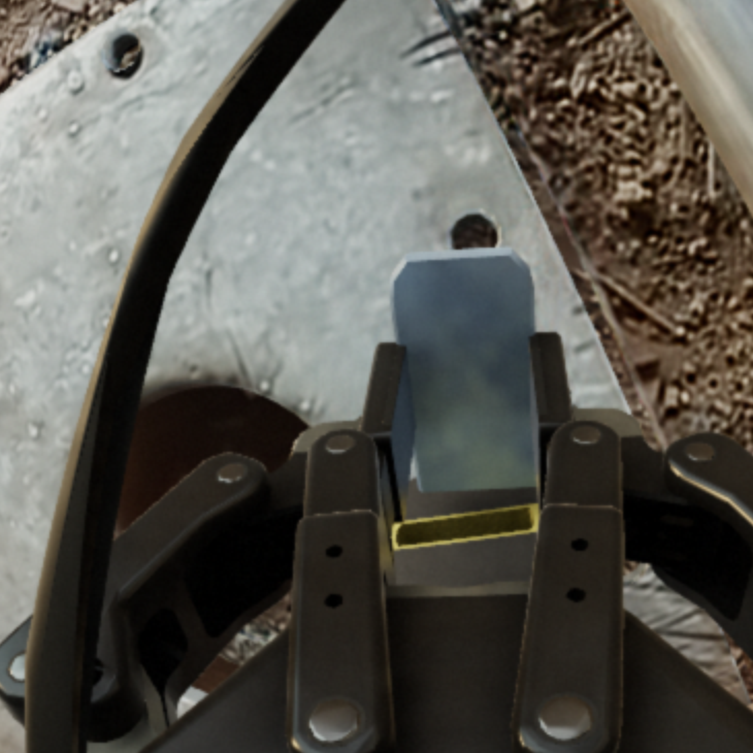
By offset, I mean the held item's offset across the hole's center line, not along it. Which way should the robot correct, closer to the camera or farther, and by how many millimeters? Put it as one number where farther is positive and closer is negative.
-8.1 mm

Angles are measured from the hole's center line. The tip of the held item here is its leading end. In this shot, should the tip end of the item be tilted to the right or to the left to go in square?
It should be tilted to the right.

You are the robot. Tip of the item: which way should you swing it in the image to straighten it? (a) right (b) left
a

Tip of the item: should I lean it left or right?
Right.

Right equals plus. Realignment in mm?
-5.9 mm

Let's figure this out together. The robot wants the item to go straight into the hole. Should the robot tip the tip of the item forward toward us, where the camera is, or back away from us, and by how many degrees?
Forward toward us, 6 degrees.
